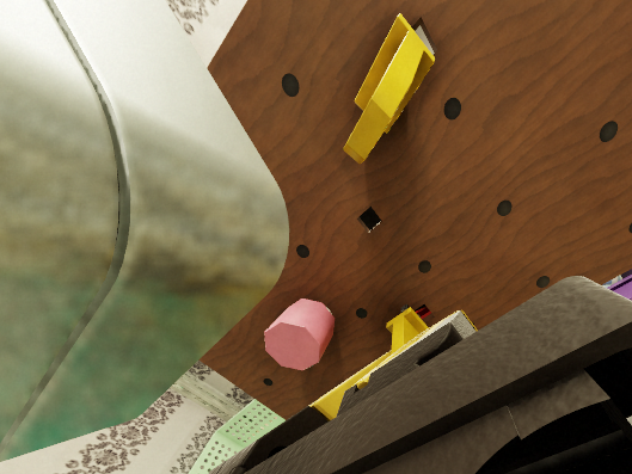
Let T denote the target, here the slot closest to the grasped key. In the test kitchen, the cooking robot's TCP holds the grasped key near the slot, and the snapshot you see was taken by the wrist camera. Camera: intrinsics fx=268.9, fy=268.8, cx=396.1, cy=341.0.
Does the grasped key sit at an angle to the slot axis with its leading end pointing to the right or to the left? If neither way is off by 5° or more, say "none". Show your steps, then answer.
Leading end at (413, 316)
10 mm back along its center line: (413, 326)
If it were straight, that would be at (413, 326)
The difference has a component of 0.2 px to the right
At about 2.06 px/mm, that's 0.2 / 2.06 = 0.1 mm
Its tail end leans asin(0.1 / 10) = 1° that way, so its leading end points to the left
Answer: none
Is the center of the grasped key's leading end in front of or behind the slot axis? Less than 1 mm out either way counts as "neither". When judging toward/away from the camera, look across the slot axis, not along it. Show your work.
Leading end at (413, 316), slot at (415, 319)
Gap along the axis ≈ 1.1 mm
Pushed straight in, it lands at (413, 315)
Its miss has a component of 4.3 px toward the viewer
Scale that way ≈ 1.69 px/mm
Offset = 4.3 / 1.69 = 2.5 mm
Answer: in front
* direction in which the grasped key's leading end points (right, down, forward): [0.02, -0.59, 0.81]
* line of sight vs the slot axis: 29°
